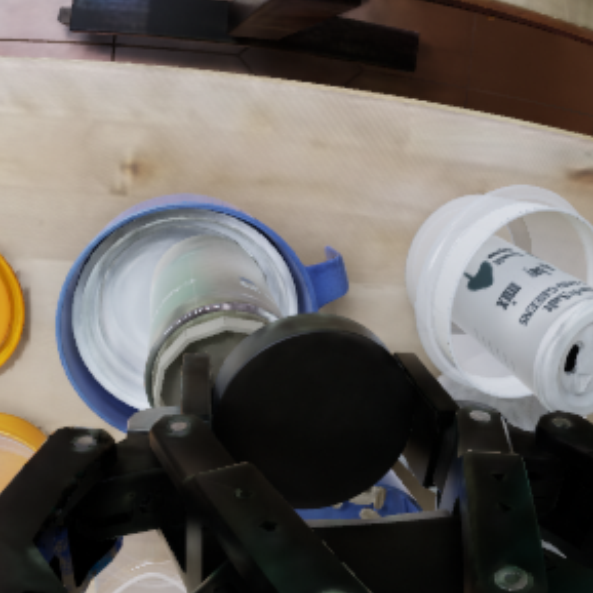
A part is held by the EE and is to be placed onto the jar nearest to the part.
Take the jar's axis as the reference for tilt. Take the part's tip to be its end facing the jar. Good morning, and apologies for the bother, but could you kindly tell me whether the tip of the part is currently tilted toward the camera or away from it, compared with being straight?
Away

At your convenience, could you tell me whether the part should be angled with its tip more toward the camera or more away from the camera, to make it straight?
Toward

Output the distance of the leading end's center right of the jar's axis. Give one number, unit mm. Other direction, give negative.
+19
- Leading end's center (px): (307, 404)
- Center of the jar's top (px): (230, 396)
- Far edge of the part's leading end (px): (330, 480)
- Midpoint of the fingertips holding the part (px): (297, 382)
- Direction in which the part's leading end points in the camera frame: [-0.06, -0.23, 0.97]
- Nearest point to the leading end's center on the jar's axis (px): (238, 432)
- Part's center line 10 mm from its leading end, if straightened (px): (316, 424)
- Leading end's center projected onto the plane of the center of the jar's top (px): (292, 371)
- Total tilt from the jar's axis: 4 degrees
